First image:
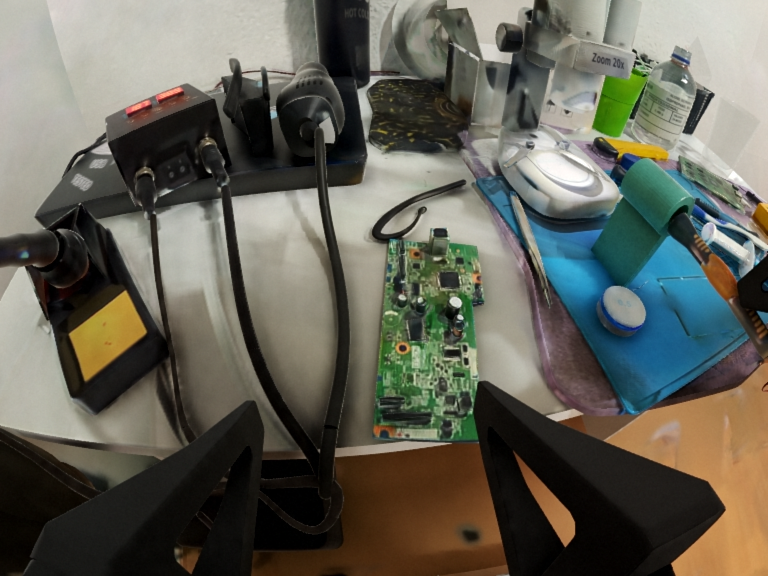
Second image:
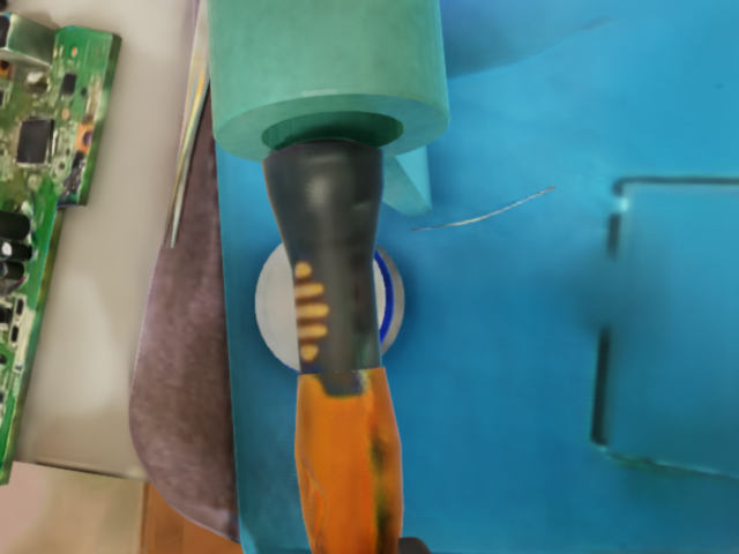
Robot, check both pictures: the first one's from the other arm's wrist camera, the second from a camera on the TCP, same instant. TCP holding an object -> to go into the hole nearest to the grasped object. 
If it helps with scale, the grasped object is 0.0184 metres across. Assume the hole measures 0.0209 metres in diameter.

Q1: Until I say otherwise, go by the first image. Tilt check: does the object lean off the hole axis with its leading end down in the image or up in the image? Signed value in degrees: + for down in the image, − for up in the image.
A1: -2
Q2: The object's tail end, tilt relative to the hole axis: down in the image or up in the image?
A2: Down
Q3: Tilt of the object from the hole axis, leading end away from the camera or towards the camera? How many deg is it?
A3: Towards, 1 degree
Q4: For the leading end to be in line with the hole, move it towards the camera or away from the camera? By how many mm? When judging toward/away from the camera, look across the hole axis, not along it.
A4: Away, 1.8 mm
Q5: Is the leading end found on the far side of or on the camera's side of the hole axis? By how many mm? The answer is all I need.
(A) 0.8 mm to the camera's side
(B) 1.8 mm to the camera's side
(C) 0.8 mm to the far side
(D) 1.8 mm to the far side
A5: B
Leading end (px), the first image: (675, 221)
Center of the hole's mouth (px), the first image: (678, 217)
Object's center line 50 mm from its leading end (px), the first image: (723, 281)
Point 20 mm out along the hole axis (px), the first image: (697, 239)
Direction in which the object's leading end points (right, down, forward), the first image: [-0.25, -0.76, 0.60]
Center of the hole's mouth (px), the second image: (332, 135)
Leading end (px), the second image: (322, 146)
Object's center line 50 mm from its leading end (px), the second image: (351, 485)
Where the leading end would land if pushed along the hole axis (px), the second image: (322, 142)
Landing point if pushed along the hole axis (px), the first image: (674, 220)
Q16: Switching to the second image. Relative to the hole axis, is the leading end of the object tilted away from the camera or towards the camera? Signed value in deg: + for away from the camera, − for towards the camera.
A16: -2
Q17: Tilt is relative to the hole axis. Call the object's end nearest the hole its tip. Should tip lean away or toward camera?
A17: away
